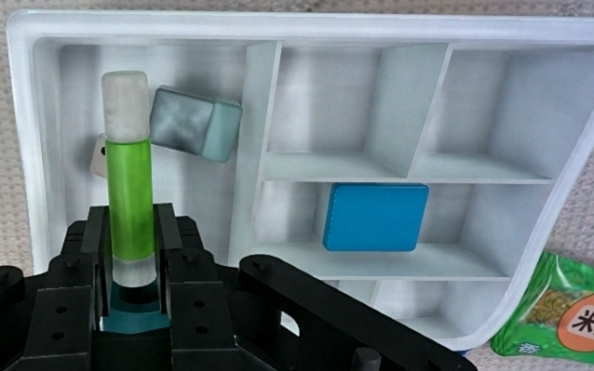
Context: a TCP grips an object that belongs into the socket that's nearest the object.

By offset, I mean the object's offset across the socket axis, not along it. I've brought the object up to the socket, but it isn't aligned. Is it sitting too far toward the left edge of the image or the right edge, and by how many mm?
The left edge, 1.9 mm
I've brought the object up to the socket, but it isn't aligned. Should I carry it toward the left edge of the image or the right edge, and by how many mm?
The right edge, 1.9 mm
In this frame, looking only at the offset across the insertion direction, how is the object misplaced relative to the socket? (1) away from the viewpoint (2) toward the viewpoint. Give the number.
2
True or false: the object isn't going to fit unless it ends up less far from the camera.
False
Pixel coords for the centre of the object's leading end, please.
[134, 277]
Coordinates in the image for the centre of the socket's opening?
[140, 292]
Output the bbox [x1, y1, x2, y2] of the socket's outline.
[117, 282, 163, 304]
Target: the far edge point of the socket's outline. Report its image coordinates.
[139, 282]
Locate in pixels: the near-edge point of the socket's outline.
[141, 304]
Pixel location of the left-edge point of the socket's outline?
[117, 293]
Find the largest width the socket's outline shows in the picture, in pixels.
46 px
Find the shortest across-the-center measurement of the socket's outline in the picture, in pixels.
22 px
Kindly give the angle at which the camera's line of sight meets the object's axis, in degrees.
62.6 degrees
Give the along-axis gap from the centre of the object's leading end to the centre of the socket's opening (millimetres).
8.4 mm
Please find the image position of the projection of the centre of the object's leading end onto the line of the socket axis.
[139, 272]
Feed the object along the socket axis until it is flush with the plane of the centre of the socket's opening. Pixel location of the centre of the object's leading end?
[135, 298]
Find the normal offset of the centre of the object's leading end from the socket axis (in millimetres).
4.4 mm
